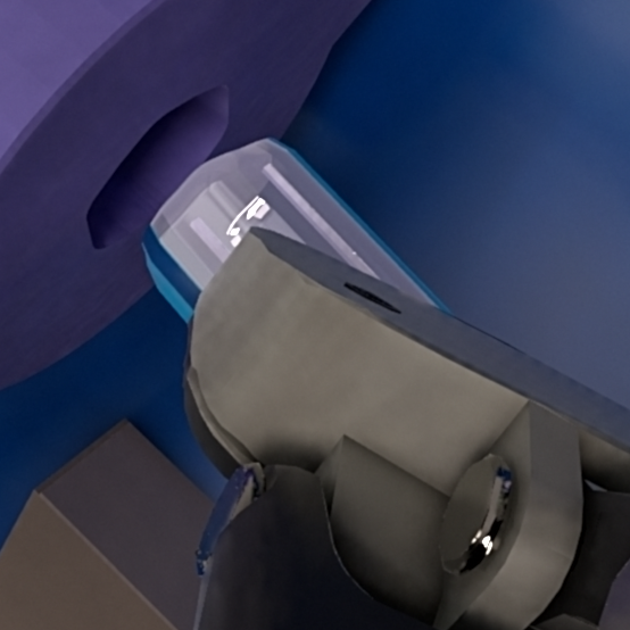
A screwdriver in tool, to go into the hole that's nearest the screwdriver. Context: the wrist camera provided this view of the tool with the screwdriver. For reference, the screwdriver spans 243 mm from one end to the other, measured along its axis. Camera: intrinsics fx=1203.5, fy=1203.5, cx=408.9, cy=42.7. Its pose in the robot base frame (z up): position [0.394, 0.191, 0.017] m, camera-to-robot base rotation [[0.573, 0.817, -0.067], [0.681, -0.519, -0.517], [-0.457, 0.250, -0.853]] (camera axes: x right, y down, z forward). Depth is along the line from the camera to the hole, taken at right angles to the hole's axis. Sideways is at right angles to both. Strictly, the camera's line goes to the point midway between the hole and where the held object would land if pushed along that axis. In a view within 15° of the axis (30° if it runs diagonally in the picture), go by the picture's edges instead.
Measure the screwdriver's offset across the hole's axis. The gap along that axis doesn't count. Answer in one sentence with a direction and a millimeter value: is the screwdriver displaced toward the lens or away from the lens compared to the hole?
It is displaced 2 mm away from the lens.
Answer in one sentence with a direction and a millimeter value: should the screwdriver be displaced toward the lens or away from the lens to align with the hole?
It should be displaced 2 mm toward the lens.
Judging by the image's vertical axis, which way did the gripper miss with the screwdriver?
Up
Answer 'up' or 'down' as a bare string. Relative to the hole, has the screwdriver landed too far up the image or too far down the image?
up
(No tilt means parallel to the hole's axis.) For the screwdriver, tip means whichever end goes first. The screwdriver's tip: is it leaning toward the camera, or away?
away
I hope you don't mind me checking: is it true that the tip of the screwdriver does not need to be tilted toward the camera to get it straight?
No
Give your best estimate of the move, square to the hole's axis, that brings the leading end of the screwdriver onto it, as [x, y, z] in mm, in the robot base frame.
[-0.1, 0.4, 1.8]
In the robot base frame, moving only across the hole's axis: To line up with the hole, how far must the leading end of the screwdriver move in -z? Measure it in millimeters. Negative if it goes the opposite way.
-2
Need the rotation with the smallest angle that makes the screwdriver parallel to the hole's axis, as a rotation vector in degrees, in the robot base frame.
[-3, 8, 1]
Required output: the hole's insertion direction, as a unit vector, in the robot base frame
[-0.94, -0.34, 0.00]
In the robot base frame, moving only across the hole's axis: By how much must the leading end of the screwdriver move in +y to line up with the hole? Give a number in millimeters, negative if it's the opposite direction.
0
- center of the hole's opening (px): [161, 167]
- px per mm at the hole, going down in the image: 8.4
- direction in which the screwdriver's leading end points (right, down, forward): [-0.68, -0.64, 0.35]
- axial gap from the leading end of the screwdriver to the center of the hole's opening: 5 mm
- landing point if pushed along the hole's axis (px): [170, 164]
